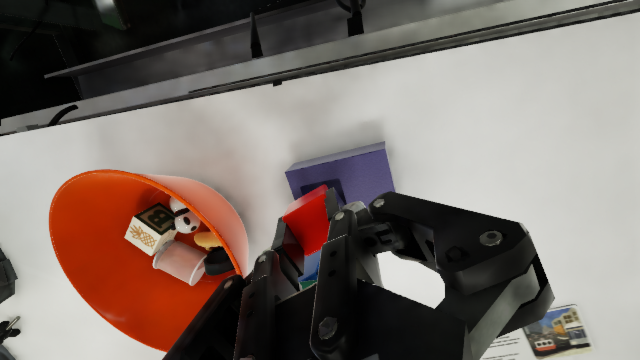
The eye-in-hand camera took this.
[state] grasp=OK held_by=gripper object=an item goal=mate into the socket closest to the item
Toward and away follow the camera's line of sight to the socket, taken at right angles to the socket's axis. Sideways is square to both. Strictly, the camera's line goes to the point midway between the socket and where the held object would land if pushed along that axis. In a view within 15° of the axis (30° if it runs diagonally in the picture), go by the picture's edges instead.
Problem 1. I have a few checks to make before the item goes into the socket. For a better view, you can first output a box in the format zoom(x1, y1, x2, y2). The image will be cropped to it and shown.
zoom(260, 150, 360, 250)
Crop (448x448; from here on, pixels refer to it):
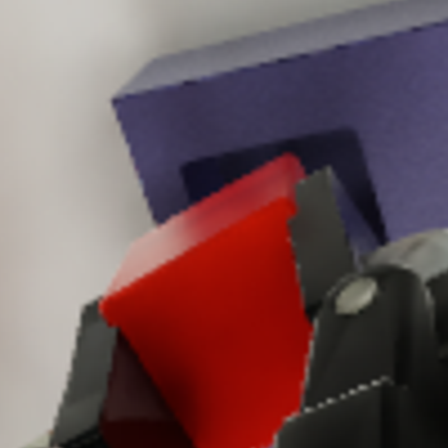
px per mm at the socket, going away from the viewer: 5.3
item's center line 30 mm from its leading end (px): (245, 346)
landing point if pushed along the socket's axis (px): (280, 229)
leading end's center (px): (257, 275)
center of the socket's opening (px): (290, 228)
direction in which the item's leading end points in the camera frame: [0.04, -0.19, 0.98]
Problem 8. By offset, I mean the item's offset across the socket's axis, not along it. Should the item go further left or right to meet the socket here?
right
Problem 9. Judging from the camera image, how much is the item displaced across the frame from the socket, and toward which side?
1.5 mm toward the left
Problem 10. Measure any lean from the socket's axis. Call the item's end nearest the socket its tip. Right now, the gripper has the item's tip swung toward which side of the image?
Left
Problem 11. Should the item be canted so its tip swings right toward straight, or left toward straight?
Right
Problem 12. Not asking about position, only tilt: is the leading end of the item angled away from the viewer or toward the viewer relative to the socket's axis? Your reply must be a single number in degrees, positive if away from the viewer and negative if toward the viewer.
13
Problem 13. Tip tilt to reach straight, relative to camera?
13° toward the camera.
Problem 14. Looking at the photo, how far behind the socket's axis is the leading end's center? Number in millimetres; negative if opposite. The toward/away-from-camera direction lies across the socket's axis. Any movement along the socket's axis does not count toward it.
1.0
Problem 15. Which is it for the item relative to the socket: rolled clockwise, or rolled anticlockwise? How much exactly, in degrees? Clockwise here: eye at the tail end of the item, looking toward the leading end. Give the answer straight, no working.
anticlockwise, 15 deg
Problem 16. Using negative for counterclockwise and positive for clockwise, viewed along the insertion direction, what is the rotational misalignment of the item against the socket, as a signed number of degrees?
-15°
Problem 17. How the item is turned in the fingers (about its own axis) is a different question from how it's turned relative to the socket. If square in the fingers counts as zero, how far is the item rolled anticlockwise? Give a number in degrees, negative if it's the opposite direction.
1
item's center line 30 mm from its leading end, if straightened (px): (205, 380)
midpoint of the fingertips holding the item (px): (239, 287)
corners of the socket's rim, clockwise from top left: (176, 162), (355, 124), (404, 294), (231, 323)
